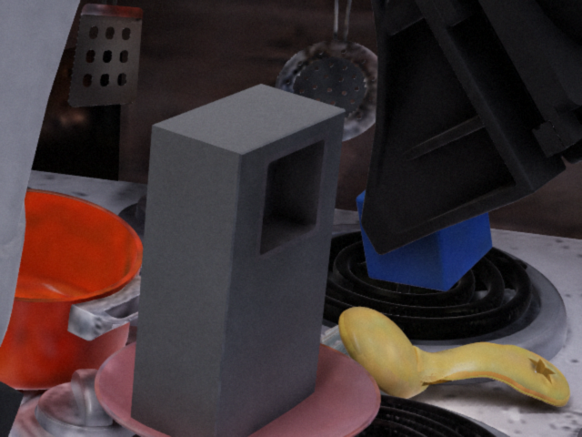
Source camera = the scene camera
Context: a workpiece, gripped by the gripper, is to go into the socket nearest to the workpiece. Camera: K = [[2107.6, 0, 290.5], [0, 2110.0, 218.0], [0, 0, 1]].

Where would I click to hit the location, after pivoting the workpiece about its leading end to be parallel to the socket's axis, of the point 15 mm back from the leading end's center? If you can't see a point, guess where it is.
(426, 230)
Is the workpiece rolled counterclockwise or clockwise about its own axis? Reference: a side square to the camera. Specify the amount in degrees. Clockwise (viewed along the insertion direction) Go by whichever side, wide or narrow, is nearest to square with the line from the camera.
32.1° counterclockwise
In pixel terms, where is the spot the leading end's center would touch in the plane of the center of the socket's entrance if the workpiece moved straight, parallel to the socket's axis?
(293, 186)
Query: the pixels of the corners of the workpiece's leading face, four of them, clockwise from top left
(353, 197), (403, 155), (415, 234), (366, 279)
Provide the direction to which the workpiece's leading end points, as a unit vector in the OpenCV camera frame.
[-0.82, -0.13, 0.55]
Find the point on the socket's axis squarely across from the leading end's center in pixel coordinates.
(384, 227)
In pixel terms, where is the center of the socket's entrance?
(292, 196)
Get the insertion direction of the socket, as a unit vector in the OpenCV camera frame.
[-0.83, -0.28, 0.49]
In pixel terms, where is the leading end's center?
(385, 216)
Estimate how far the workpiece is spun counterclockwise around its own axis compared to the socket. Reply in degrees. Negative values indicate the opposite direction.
12.2
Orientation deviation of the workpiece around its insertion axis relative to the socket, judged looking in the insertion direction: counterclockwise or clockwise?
counterclockwise
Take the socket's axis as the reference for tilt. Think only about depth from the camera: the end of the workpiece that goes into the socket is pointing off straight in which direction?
Away from the camera
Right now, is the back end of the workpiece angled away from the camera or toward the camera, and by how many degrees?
Toward the camera, 4.9 degrees
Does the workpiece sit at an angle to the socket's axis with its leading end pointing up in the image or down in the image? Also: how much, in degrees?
7.9° down
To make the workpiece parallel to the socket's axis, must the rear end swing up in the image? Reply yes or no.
No
